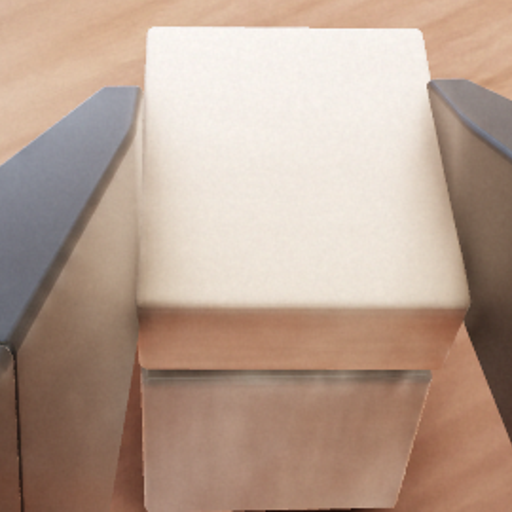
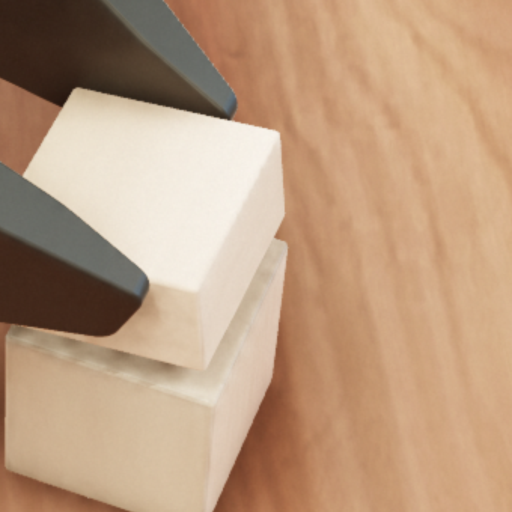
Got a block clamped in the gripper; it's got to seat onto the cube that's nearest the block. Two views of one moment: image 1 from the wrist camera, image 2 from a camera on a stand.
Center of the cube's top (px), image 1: [276, 242]
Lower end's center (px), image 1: [283, 225]
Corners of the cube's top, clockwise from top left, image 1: [146, 126], [387, 129], [436, 384], [139, 384]
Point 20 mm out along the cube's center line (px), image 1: [293, 125]
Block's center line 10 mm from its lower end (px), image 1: [289, 179]
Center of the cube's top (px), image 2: [147, 287]
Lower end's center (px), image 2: [143, 268]
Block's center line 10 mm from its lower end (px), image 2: [136, 213]
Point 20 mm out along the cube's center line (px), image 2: [151, 186]
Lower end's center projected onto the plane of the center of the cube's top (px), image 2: [142, 287]
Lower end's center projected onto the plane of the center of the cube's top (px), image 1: [280, 247]

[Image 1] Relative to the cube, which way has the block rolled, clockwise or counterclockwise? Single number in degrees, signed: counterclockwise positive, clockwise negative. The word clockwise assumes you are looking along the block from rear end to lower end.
-1

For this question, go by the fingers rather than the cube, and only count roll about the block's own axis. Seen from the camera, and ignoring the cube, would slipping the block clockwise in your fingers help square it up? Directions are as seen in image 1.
No

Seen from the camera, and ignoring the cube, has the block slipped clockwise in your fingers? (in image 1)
Yes

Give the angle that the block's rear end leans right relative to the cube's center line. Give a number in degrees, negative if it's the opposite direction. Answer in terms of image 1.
-1

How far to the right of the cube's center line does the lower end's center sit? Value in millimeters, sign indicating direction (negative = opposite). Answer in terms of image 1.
0.4

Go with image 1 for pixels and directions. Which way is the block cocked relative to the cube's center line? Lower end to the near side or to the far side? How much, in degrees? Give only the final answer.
8° to the far side

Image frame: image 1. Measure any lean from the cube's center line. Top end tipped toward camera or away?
toward
